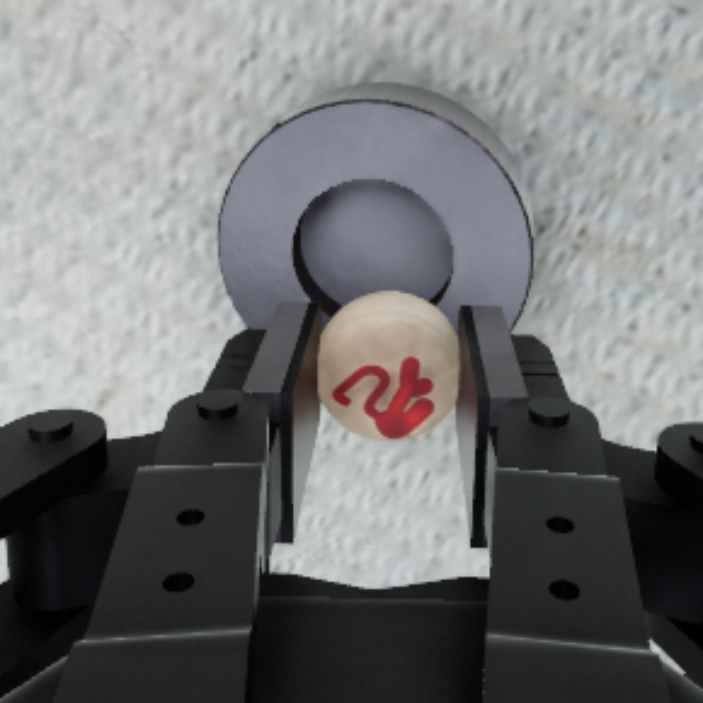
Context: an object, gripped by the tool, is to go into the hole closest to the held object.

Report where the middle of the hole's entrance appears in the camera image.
(372, 257)

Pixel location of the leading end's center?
(389, 350)

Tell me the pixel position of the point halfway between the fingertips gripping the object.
(388, 374)

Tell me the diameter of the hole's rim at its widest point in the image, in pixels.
164 px

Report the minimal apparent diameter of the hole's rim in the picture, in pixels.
149 px

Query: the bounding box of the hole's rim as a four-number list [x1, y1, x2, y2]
[292, 179, 452, 330]

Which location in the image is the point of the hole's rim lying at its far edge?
(348, 326)

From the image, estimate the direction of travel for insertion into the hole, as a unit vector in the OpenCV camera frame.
[0.12, -0.31, 0.94]

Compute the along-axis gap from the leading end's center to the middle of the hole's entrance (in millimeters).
7 mm

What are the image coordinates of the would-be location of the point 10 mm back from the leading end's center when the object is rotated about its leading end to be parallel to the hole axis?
(381, 379)

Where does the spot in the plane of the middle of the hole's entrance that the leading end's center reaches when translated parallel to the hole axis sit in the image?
(395, 331)

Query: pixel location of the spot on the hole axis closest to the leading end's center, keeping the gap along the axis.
(365, 273)

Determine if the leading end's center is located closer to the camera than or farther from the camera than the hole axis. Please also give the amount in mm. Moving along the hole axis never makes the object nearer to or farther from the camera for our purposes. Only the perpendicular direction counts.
Farther, 12 mm

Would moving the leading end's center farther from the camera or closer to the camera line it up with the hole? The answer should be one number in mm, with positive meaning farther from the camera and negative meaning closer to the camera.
-12

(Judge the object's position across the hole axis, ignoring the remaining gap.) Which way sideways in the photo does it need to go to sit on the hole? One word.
left

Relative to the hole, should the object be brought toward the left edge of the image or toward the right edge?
It should be brought toward the left edge.

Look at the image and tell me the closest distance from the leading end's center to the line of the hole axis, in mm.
15 mm
